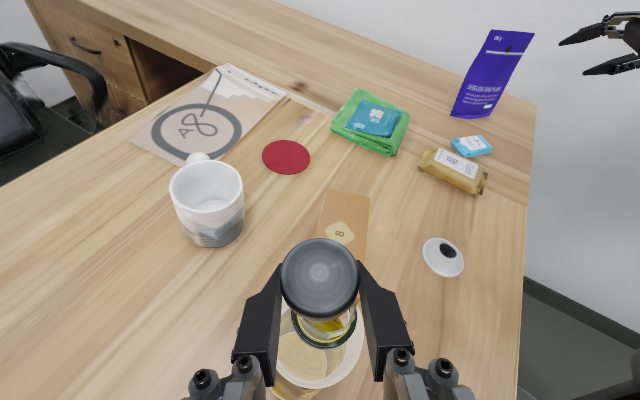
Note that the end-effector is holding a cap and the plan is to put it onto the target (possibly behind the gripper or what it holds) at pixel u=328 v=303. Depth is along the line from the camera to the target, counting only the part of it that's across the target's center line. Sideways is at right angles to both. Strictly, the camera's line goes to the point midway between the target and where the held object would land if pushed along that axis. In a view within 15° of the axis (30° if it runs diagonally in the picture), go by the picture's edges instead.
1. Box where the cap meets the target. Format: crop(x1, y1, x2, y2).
crop(240, 230, 380, 370)
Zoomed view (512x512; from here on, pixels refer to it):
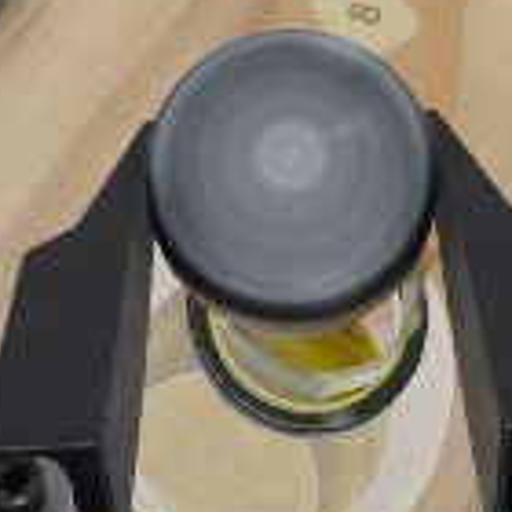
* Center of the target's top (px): (323, 267)
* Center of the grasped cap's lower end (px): (292, 185)
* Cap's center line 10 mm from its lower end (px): (290, 163)
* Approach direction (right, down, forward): [-0.16, 0.61, 0.78]
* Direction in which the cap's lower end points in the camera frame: [0.02, 0.53, 0.85]
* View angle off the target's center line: 22°
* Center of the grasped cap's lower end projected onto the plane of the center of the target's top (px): (265, 252)
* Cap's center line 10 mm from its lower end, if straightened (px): (303, 156)
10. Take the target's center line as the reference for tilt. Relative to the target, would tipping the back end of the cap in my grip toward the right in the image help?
Yes
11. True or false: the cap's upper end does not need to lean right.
false
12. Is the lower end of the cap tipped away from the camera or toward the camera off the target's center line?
Away
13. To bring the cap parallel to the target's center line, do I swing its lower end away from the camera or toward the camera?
Toward
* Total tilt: 12°
